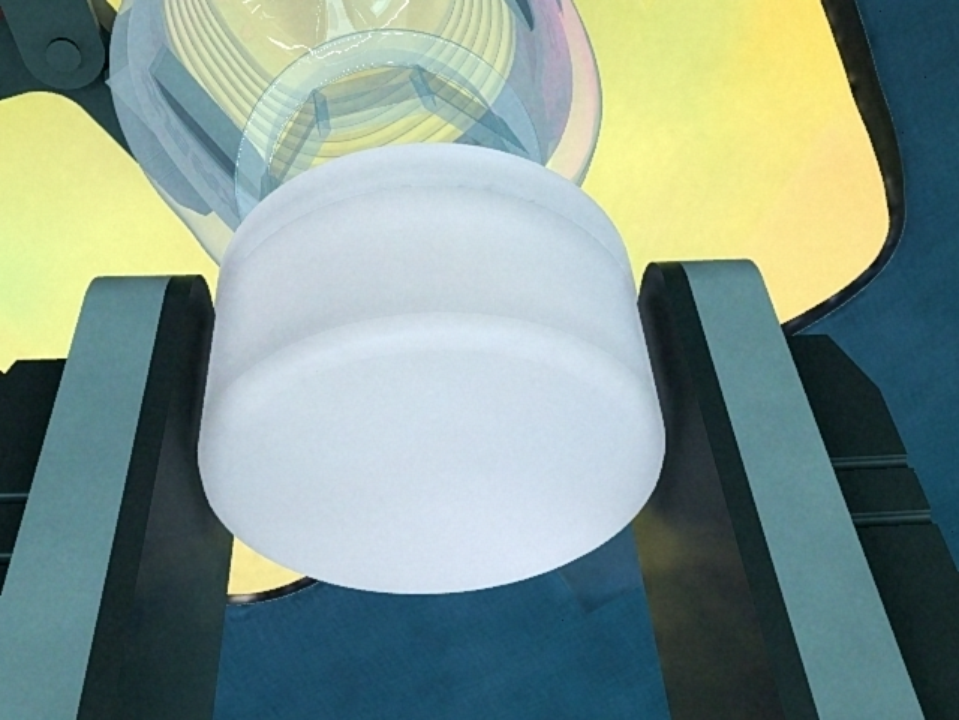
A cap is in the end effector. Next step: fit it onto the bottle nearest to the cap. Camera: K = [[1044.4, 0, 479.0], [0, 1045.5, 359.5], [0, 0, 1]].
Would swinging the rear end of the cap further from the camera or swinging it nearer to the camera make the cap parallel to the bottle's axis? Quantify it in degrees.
21° nearer
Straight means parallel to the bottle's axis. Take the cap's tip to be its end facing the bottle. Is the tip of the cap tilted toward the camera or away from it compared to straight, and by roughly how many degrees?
Toward the camera, 21°
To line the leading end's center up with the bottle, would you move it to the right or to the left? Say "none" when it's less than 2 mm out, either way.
none
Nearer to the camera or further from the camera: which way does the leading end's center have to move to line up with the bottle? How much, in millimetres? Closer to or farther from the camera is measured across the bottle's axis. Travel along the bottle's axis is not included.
0.0 mm
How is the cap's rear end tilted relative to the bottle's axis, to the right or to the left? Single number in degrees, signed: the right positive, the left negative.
-10
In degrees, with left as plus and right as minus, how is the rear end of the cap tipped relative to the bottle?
+10°
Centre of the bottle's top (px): [408, 241]
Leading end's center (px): [427, 306]
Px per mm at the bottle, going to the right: 11.0
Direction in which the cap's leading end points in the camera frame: [-0.07, -0.76, 0.65]
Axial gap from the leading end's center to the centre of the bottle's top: 14.9 mm
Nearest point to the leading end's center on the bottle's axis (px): [427, 306]
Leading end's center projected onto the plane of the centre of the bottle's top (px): [408, 240]
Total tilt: 23°
